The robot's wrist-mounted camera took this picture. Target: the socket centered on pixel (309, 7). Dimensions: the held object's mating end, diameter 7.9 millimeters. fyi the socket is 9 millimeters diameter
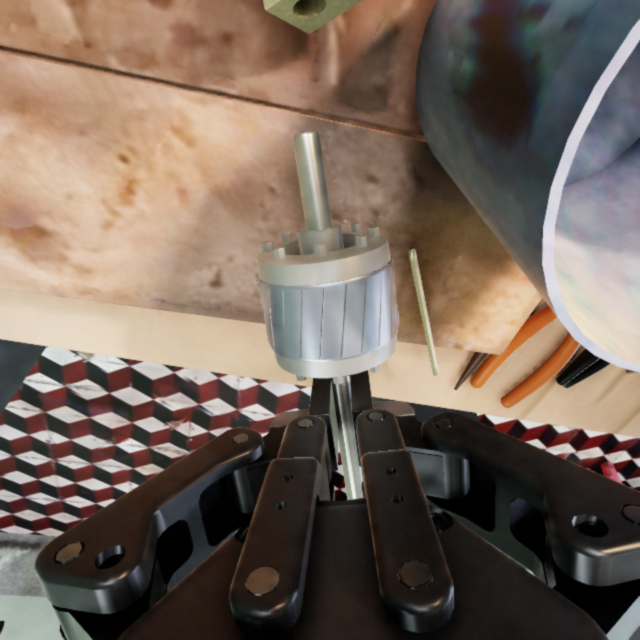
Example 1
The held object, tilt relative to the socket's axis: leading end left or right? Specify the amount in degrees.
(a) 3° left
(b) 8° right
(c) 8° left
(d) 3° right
d

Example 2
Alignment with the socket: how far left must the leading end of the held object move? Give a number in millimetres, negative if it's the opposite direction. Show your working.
Leading end at (305, 132), socket at (309, 7)
Gap along the axis ≈ 28.4 mm
Pushed straight in, it lands at (287, 33)
Its miss has a component of 26.4 px left
Scale that way ≈ 3.62 px/mm
Offset = 26.4 / 3.62 = 7.3 mm
Final answer: -7.3

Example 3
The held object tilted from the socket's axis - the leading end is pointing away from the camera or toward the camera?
toward

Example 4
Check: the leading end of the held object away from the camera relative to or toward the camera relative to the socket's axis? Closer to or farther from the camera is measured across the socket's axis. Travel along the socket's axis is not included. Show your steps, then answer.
Leading end at (305, 132), socket at (309, 7)
Gap along the axis ≈ 28.4 mm
Pushed straight in, it lands at (287, 33)
Its miss has a component of 20.4 px away from the camera
Scale that way ≈ 2.09 px/mm
Offset = 20.4 / 2.09 = 9.8 mm
Final answer: away
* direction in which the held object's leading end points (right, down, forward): [-0.14, -0.92, -0.35]
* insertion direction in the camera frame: [-0.18, -0.98, -0.08]
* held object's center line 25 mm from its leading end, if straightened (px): (321, 217)
